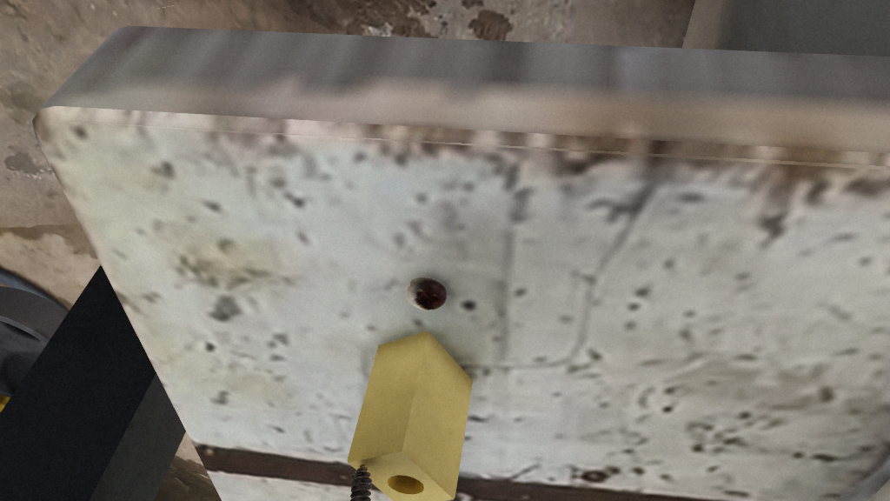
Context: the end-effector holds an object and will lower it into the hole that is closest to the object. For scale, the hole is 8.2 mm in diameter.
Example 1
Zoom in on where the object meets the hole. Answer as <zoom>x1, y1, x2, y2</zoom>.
<zoom>250, 291, 460, 501</zoom>
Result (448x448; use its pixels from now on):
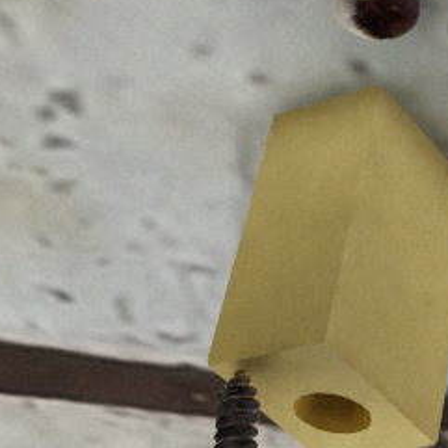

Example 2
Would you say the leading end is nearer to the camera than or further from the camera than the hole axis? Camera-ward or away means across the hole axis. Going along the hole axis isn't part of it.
nearer

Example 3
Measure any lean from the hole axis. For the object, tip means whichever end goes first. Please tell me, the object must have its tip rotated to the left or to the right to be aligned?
To the right.

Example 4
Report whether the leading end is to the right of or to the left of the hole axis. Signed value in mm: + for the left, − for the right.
10.1

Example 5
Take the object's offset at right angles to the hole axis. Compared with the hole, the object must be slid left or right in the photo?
Right
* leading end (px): (239, 373)
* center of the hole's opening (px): (332, 413)
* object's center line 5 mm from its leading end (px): (236, 419)
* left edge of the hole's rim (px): (292, 404)
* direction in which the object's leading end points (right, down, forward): [-0.01, -0.71, 0.71]
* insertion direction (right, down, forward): [0.15, -0.70, 0.70]

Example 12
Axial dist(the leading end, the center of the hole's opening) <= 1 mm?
yes
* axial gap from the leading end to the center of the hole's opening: 0.4 mm
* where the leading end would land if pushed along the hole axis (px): (240, 369)
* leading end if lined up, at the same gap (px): (331, 417)
